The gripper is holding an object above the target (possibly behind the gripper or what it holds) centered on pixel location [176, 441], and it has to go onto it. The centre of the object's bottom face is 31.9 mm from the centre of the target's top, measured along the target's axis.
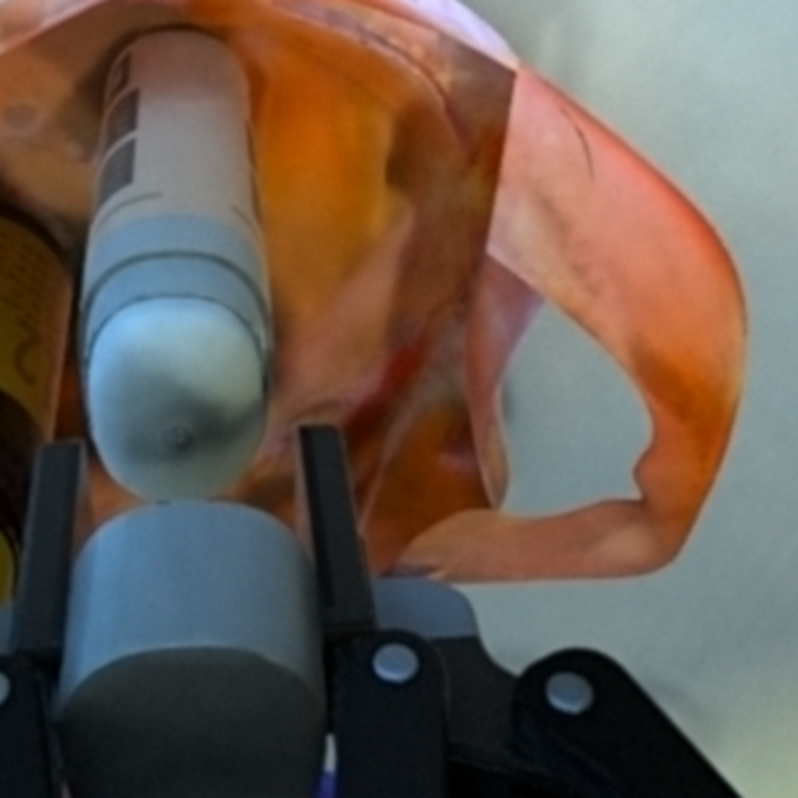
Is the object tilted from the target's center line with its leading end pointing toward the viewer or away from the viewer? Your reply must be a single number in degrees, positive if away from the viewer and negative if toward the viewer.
-1
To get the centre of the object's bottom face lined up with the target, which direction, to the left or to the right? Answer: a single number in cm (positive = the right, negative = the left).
-0.29
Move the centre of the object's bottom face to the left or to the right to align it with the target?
Left
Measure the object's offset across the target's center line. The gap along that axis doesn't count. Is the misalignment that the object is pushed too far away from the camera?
Yes
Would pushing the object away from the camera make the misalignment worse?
Yes
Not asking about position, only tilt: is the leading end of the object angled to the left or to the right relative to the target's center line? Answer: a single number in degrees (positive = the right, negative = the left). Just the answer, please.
1
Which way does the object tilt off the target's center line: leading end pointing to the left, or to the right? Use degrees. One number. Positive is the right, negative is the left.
1
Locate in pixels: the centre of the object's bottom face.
[195, 618]
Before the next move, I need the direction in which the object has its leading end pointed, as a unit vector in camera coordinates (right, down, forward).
[-0.07, -0.58, 0.81]
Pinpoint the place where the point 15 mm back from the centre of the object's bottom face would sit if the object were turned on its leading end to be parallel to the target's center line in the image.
[196, 718]
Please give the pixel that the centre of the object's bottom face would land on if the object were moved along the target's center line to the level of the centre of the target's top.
[195, 449]
